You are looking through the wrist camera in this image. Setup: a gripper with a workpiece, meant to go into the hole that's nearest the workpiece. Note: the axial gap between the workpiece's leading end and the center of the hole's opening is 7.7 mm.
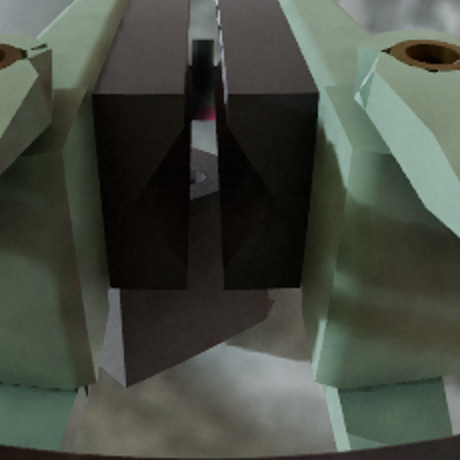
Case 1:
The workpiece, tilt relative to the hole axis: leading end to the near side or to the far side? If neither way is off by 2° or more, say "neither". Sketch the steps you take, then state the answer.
If it were straight, the workpiece would be seen about 75° from end-on
It's seen about 82° from end-on
Its rear end leans 82 - 75 = 7° to the far side, so its leading end points to the near side
Answer: Near side
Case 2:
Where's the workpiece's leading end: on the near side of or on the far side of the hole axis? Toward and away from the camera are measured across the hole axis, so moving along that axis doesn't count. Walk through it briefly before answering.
Leading end at x=202, y=120, hole at x=183, y=177
Gap along the axis ≈ 7.7 mm
Pushed straight in, it lands at x=202, y=163
Its miss has a component of 13.4 px to the far side
Scale that way ≈ 1.99 px/mm
Offset = 13.4 / 1.99 = 6.7 mm
Answer: Far side
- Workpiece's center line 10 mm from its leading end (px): x=202, y=60
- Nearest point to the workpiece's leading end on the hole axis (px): x=182, y=131
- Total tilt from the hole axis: 7°
